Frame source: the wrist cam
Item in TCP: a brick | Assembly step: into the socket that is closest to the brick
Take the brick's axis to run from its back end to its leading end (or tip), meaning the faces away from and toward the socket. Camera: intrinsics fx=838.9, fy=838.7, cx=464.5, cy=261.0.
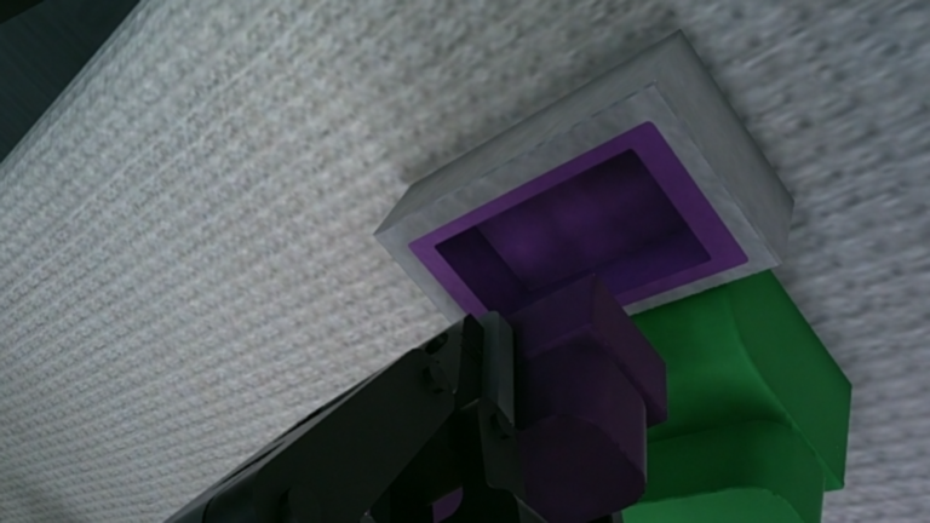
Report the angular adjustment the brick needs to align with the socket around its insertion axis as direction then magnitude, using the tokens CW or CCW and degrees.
CCW 2
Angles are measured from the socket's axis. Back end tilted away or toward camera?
toward
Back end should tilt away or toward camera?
away
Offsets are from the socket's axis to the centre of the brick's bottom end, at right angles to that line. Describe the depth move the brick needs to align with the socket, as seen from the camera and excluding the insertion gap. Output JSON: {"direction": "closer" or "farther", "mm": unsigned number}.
{"direction": "closer", "mm": 15.4}
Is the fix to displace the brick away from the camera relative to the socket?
No
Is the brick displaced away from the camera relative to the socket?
Yes
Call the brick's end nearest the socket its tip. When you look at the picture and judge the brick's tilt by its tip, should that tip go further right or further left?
The tip should go further right.
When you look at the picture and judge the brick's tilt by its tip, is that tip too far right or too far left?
The tip is too far left.
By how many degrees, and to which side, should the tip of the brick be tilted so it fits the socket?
10° to the right
